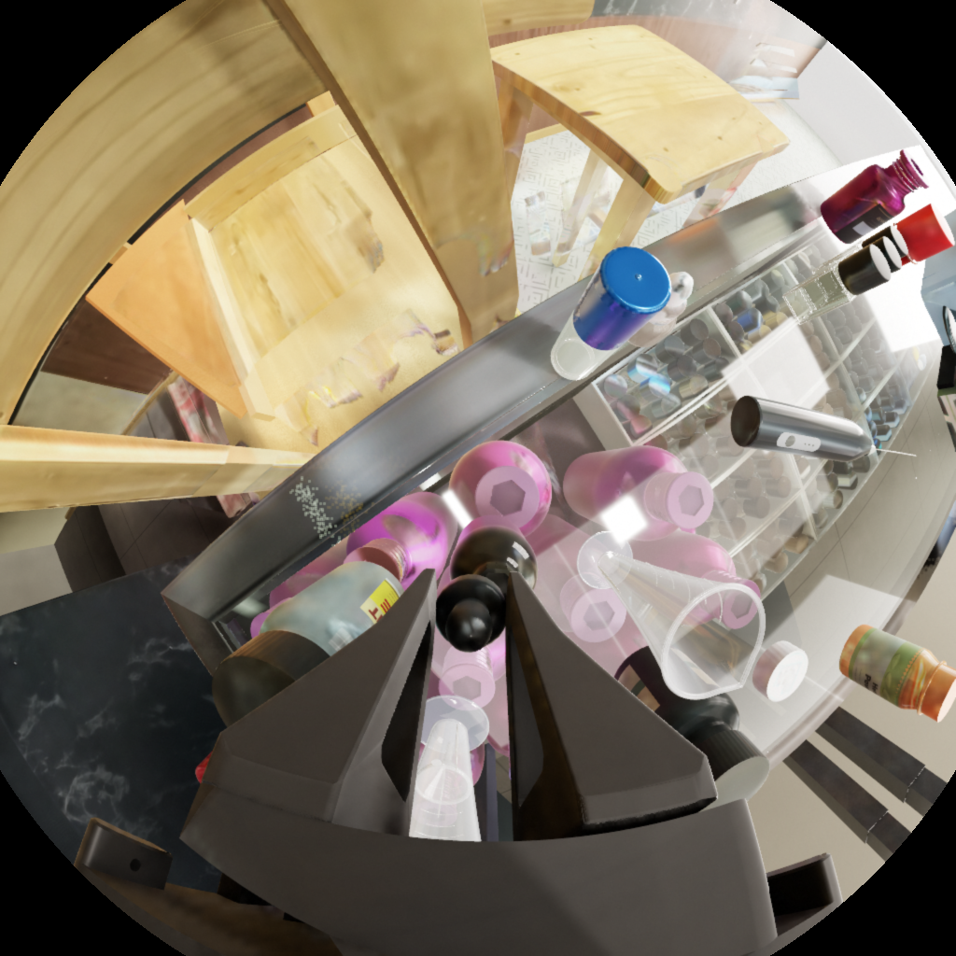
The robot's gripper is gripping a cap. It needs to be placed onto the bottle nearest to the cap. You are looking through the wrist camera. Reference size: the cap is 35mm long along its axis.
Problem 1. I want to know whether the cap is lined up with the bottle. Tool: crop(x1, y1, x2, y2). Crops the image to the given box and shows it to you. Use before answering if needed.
crop(380, 520, 560, 700)
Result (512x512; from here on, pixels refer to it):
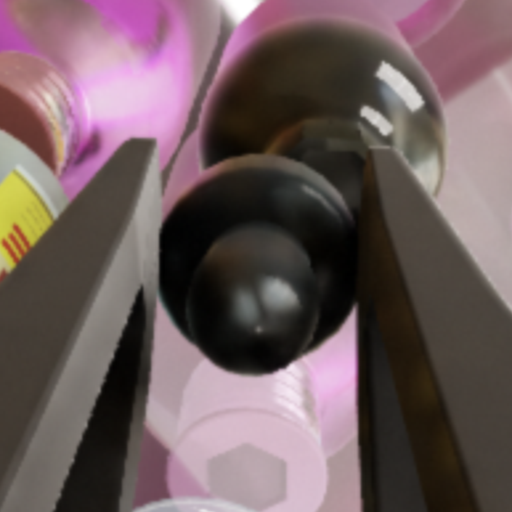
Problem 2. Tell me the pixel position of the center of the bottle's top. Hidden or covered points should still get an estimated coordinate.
[329, 204]
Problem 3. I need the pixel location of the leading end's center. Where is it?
[260, 247]
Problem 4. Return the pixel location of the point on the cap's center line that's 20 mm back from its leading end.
[255, 287]
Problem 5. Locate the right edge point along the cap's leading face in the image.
[356, 246]
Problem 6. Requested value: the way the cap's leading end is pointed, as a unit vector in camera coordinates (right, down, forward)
[0.01, 0.13, 0.99]
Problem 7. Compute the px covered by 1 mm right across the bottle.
8.6
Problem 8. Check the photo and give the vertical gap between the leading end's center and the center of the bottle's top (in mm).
4.0
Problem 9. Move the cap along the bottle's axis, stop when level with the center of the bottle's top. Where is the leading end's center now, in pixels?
[261, 235]
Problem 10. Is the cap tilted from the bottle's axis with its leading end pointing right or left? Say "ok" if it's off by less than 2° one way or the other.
ok
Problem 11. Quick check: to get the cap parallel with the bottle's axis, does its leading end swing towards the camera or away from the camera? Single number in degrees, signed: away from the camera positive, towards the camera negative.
-9
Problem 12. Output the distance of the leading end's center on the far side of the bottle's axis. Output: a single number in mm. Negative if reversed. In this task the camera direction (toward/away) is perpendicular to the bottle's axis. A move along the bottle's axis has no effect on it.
3.9
